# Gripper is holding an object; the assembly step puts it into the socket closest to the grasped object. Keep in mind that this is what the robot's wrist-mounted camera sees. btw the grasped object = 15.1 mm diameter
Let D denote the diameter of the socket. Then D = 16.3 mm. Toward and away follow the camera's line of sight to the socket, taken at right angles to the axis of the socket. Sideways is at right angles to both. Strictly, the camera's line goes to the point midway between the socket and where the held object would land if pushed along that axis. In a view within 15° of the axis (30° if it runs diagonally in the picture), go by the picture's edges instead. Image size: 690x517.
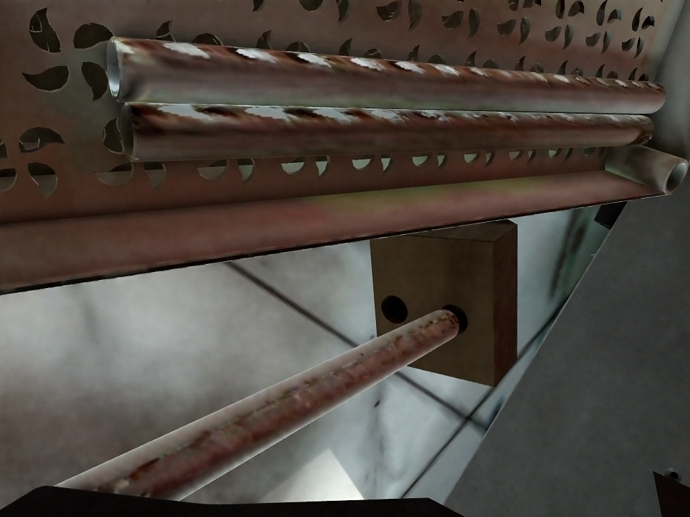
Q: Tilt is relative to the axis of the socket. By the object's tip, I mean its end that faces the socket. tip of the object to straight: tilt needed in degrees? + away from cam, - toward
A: -8°
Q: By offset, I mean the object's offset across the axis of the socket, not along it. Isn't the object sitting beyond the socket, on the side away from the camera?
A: No
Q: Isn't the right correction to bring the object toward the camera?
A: No
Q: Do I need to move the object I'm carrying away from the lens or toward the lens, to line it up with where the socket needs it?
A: I need to move it away from the lens.
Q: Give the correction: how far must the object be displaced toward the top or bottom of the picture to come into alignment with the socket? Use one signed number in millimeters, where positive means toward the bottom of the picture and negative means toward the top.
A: +0.8 mm
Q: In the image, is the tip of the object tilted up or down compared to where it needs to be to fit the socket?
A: down
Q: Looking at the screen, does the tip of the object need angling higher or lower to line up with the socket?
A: Higher
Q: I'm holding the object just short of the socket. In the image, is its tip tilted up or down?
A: Down
